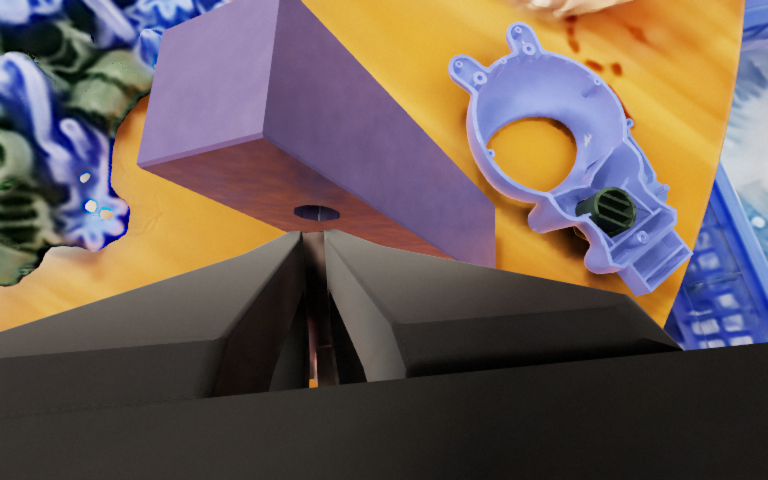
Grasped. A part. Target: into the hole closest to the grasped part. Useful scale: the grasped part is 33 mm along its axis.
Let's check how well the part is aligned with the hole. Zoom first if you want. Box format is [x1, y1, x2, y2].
[140, 150, 390, 400]
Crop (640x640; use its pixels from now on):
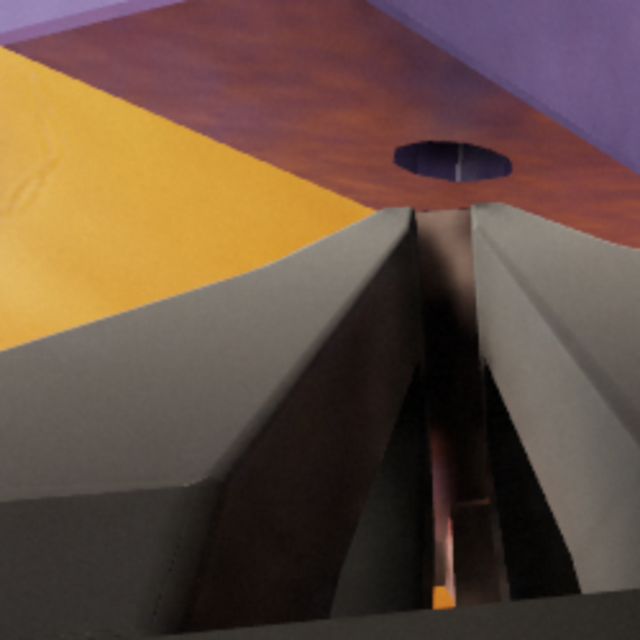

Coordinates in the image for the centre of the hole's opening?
(452, 162)

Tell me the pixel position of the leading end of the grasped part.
(443, 210)

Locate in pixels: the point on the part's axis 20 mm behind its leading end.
(458, 450)

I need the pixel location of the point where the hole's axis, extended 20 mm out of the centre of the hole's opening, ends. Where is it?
(430, 401)

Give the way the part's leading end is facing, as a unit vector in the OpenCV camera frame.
[-0.06, -1.00, -0.04]

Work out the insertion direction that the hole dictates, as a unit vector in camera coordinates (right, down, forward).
[0.05, -0.96, 0.28]

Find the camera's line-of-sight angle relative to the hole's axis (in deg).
71

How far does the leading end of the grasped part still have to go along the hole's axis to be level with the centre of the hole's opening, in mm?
4.2 mm

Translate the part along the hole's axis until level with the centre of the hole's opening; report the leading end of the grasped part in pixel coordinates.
(448, 161)

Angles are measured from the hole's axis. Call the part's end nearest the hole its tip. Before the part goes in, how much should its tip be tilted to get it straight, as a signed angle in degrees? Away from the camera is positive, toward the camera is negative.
+18°

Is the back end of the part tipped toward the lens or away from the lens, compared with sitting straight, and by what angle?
Away from the lens, 18°

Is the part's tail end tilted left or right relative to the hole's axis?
Right
